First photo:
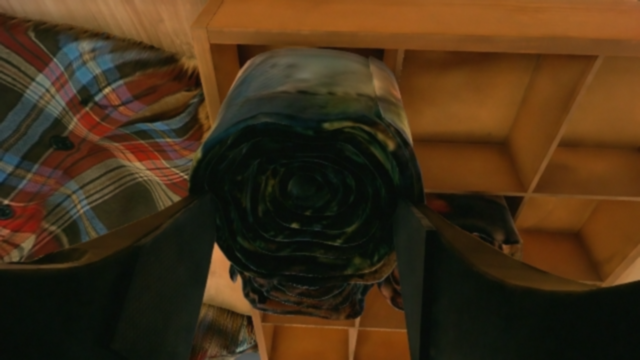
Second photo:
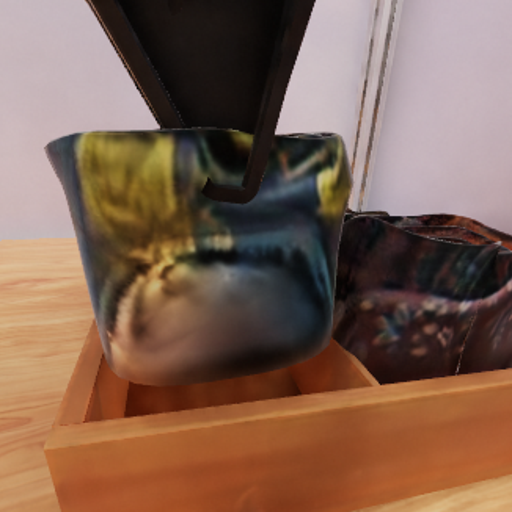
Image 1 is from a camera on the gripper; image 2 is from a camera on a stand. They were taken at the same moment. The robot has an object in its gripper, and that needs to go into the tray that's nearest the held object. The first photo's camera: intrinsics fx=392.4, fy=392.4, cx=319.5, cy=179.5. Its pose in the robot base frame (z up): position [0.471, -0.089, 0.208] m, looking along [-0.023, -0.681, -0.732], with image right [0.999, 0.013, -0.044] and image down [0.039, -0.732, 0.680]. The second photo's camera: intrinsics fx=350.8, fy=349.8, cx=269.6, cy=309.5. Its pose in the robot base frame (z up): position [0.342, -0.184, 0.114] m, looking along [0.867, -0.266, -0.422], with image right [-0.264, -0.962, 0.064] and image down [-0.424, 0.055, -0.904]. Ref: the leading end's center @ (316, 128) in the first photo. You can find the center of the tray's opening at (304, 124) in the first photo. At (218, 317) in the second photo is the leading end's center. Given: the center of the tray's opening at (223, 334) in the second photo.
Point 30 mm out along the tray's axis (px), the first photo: (300, 164)
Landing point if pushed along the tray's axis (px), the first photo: (316, 123)
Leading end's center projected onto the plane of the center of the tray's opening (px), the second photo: (218, 327)
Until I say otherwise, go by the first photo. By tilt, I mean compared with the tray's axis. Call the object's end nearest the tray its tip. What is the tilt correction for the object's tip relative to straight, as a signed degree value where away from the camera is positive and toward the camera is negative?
-5°
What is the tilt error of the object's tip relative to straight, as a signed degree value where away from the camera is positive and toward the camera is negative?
+5°
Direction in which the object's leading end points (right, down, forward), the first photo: [0.04, -0.62, 0.78]
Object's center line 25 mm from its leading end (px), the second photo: (213, 254)
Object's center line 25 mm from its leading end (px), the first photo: (313, 158)
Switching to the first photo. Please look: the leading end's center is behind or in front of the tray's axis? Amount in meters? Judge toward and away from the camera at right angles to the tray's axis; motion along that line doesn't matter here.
0.0017 m in front
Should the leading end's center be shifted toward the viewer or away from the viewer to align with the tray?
Away
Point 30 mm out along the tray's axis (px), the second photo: (224, 257)
